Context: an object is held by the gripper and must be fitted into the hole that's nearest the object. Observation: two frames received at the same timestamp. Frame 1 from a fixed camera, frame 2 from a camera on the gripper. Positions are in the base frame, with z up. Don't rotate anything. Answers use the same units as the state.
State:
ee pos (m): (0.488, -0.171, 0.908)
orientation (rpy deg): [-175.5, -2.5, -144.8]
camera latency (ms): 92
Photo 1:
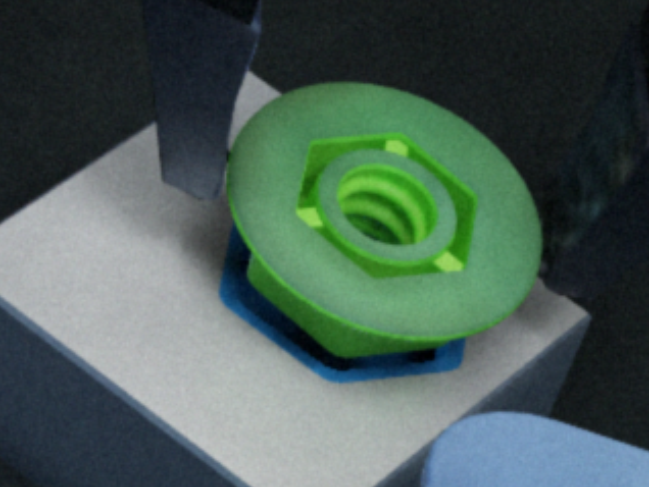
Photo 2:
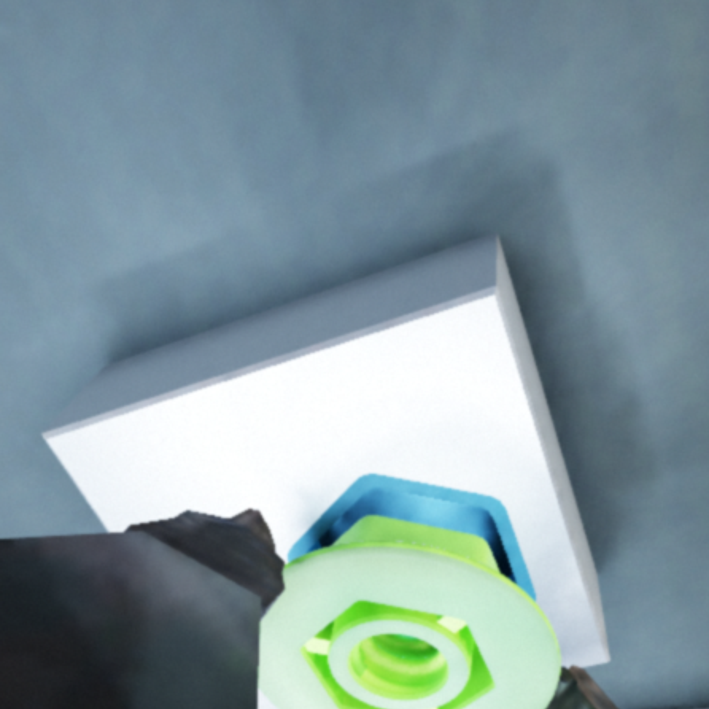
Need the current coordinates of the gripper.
(0.488, -0.171, 0.908)

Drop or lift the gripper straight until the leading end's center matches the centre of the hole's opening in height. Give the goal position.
(0.488, -0.171, 0.905)

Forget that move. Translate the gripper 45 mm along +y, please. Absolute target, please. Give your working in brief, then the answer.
Now at (0.488, -0.171, 0.908)
Move by (0.000, 0.045, 0.000)
x: 0.488 + 0.000 = 0.488
y: -0.171 + 0.045 = -0.126
z: 0.908 + 0.000 = 0.908
=> (0.488, -0.126, 0.908)
